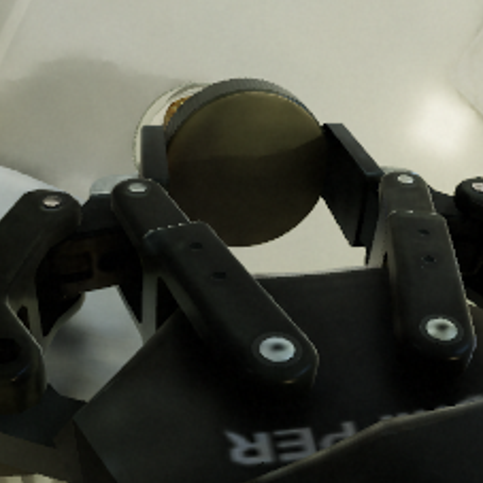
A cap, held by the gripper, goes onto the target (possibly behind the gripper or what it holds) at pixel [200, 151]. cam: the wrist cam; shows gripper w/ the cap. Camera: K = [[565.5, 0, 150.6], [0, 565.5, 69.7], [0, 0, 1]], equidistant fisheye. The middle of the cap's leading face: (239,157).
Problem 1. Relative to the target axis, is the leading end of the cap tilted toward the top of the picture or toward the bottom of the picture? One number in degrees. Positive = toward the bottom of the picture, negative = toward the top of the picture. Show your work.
Leading end at (239,157)
10 mm back along its center line: (246,169)
If it were straight, that would be at (241,161)
The difference has a component of 8.3 px toward the bottom of the picture
At about 3.36 px/mm, that's 8.3 / 3.36 = 2.5 mm
Its back end leans asin(2.5 / 10) = 14° that way, so its leading end points toward the top of the picture
Answer: -14
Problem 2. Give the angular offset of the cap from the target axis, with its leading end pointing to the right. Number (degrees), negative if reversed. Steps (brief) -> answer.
Leading end at (239,157)
10 mm back along its center line: (246,169)
If it were straight, that would be at (241,161)
The difference has a component of 4.7 px to the right
At about 3.39 px/mm, that's 4.7 / 3.39 = 1.4 mm
Its back end leans asin(1.4 / 10) = 8° that way, so its leading end points to the left
Answer: -8
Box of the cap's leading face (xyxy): [157, 77, 318, 229]
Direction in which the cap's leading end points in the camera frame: [-0.04, -0.22, 0.97]
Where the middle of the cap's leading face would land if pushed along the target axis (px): (237,152)
